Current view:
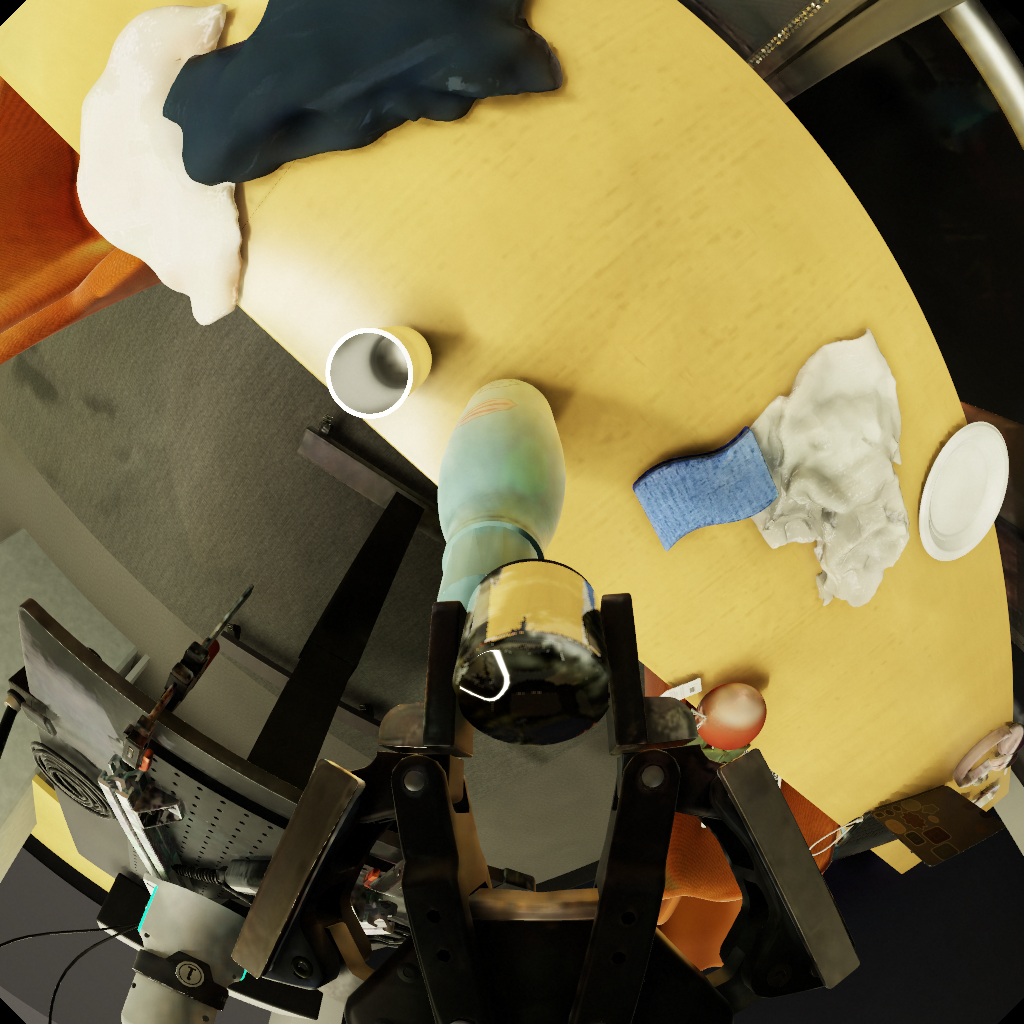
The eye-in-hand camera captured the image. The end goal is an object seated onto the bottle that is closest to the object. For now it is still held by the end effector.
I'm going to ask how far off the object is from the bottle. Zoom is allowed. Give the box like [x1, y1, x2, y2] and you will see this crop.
[340, 490, 660, 810]
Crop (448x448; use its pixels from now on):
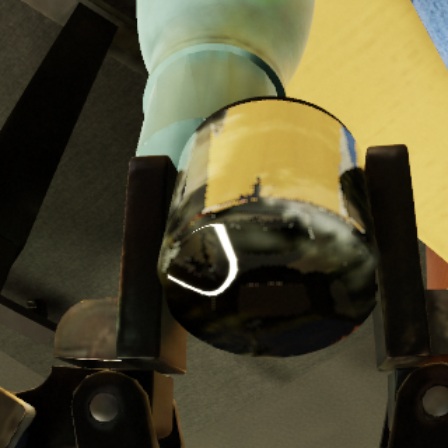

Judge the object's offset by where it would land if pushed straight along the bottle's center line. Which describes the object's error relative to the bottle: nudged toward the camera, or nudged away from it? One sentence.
It's nudged toward the camera.

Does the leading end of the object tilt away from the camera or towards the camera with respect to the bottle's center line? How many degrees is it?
Towards, 1°

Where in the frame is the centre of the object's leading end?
(272, 172)

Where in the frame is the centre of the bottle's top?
(208, 183)

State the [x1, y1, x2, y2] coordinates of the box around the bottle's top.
[132, 117, 285, 240]

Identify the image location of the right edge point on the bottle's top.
(286, 185)

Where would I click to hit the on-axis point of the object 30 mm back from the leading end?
(272, 279)

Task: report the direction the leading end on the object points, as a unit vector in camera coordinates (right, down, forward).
[0.04, -0.42, 0.91]

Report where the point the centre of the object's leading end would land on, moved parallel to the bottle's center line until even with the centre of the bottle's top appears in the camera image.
(271, 165)

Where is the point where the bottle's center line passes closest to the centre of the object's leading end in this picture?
(208, 190)

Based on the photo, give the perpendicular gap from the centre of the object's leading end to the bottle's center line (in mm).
13.8 mm
